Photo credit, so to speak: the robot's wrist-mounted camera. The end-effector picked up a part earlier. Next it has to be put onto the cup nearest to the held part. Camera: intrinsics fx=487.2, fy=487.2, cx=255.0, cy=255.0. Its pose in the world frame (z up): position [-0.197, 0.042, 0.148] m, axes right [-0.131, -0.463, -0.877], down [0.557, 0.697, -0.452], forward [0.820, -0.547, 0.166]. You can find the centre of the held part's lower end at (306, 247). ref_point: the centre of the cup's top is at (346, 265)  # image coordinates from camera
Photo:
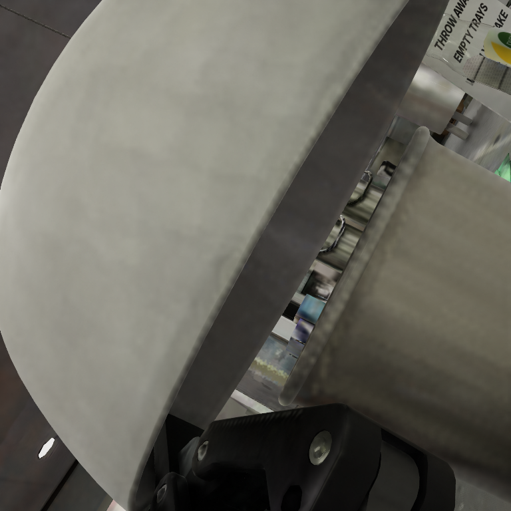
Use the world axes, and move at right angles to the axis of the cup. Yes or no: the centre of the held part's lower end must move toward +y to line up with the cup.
no
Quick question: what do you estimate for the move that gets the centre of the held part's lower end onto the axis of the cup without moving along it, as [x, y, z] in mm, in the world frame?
[0.3, -0.8, 0.0]
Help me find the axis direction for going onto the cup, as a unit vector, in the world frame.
[0.00, 0.00, -1.00]
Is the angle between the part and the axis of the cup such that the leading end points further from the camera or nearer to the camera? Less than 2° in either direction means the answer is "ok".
ok
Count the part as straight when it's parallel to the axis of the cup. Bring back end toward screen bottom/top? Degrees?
Toward screen bottom, 3°
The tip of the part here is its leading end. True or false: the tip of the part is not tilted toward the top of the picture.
True
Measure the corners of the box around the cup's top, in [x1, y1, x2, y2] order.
[277, 124, 419, 399]
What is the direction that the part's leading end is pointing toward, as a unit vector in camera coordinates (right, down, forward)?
[0.85, 0.50, -0.16]
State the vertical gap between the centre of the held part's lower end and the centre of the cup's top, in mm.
13.2 mm
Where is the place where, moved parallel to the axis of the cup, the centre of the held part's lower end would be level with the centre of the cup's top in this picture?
(345, 266)
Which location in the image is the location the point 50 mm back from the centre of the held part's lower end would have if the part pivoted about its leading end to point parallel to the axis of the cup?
(170, 178)
